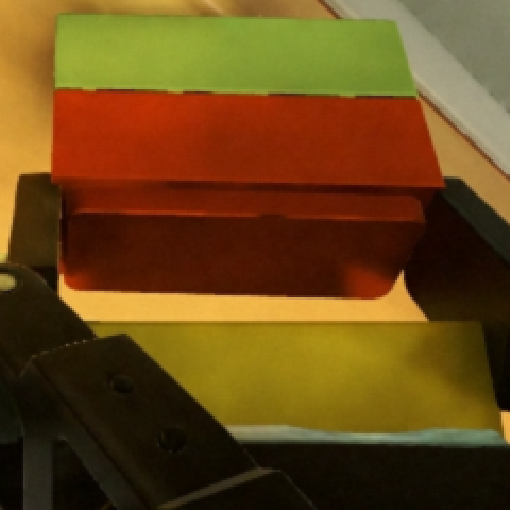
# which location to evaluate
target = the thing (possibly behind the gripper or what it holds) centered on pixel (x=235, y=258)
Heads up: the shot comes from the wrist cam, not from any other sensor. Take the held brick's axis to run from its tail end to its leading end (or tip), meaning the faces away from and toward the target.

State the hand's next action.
Tilt the held brick's tail end 18° toward the camera, pivoting on its leading end. Then guide it straight on.

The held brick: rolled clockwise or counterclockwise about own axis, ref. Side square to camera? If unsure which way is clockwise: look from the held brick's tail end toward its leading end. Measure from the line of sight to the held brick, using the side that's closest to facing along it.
Clockwise
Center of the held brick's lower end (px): (244, 337)
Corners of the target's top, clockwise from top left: (65, 209), (434, 219), (387, 302), (62, 292)
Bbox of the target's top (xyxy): [62, 209, 434, 302]
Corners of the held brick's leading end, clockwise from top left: (47, 320), (486, 320), (407, 351), (45, 351)
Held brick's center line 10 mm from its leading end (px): (250, 402)
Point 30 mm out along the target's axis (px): (256, 432)
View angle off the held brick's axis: 82°
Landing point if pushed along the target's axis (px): (235, 258)
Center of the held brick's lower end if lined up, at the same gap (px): (245, 338)
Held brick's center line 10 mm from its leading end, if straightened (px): (251, 397)
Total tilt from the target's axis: 18°
